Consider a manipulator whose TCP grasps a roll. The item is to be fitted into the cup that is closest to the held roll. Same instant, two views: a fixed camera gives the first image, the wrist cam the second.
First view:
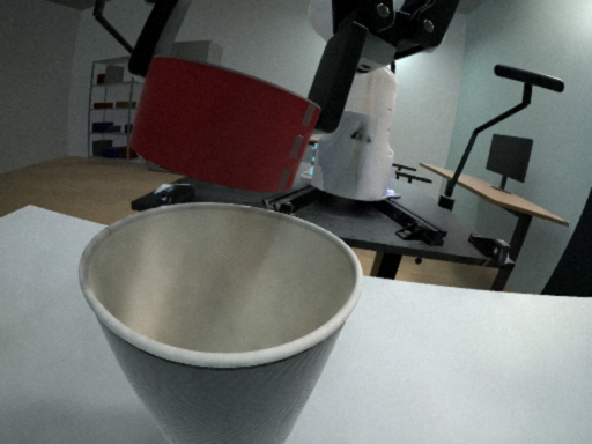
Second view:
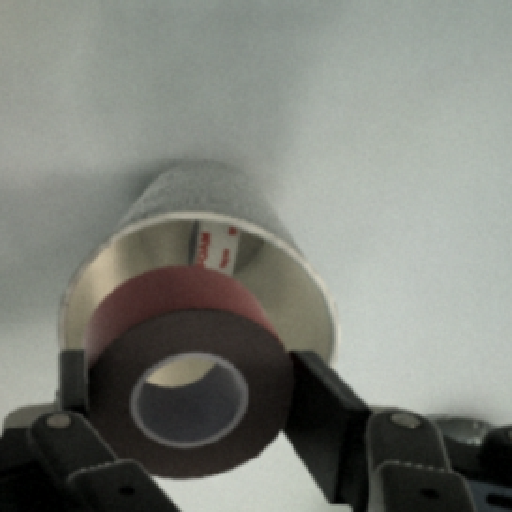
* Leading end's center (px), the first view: (212, 158)
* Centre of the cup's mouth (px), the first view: (221, 249)
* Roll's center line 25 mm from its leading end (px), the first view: (238, 81)
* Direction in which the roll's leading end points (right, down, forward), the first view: [-0.35, 0.88, 0.33]
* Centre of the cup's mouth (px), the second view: (190, 342)
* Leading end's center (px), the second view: (174, 350)
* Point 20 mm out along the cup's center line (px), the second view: (188, 372)
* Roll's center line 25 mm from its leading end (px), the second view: (189, 401)
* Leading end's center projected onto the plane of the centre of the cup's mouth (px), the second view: (180, 313)
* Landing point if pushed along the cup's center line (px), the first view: (209, 235)
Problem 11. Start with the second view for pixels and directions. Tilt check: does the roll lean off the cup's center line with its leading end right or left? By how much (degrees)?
Left, 12 degrees
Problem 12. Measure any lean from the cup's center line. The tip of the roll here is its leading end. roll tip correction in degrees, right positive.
12
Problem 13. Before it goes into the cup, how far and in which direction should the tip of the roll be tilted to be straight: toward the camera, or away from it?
3° away from the camera
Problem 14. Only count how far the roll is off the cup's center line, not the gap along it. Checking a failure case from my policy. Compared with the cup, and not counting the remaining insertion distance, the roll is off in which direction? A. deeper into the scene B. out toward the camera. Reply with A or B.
B
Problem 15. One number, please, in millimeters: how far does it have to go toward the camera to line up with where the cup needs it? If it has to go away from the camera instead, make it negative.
-10 mm
